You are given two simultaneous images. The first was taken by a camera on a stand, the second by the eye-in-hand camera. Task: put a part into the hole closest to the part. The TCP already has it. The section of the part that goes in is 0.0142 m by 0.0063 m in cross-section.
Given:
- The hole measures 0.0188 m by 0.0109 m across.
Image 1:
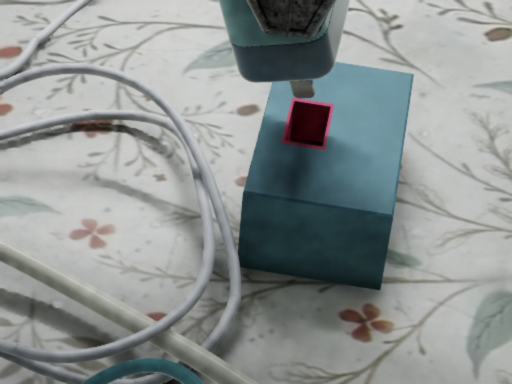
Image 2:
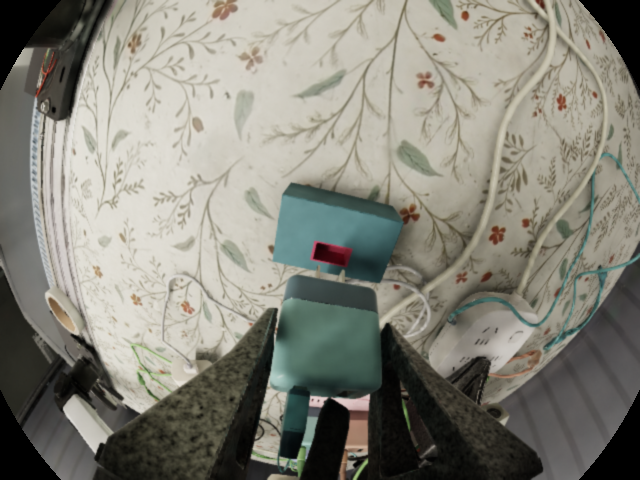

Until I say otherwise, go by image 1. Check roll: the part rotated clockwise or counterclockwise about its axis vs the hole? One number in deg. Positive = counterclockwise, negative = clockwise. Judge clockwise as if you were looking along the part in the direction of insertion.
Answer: -1
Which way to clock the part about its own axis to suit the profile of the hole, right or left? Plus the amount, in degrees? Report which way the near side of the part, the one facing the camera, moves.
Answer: right, 1 degree
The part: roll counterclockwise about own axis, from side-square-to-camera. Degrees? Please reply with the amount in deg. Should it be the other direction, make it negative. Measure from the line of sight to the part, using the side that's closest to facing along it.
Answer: -18
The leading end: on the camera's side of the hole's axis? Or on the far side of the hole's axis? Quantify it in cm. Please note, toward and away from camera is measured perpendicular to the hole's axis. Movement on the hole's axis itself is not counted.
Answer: far side, 0.03 cm
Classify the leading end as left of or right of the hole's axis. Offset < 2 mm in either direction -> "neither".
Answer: neither
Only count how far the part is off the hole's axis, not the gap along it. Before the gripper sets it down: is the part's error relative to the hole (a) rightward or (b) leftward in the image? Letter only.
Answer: b
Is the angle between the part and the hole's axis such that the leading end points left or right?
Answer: right
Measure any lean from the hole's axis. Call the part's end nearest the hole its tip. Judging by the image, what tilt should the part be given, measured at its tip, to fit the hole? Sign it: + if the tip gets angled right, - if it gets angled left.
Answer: -16°
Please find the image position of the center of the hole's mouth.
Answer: (308, 123)
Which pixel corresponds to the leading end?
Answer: (308, 83)
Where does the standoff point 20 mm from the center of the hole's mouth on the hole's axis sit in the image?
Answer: (314, 68)
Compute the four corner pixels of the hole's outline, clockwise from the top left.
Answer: (294, 100), (330, 106), (322, 146), (284, 140)
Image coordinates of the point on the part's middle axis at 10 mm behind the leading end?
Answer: (301, 55)
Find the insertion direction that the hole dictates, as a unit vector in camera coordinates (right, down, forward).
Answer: [-0.07, 0.75, 0.66]
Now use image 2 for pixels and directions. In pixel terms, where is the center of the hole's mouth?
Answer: (331, 254)
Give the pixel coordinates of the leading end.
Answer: (329, 269)
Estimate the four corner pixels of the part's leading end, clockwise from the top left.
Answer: (317, 263), (344, 268), (341, 275), (315, 270)
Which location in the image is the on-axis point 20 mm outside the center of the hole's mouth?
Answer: (330, 274)
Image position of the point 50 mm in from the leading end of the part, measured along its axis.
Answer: (324, 364)
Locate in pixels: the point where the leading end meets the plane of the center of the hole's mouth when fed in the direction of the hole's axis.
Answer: (330, 256)
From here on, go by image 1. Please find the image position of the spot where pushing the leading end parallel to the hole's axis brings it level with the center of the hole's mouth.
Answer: (304, 122)
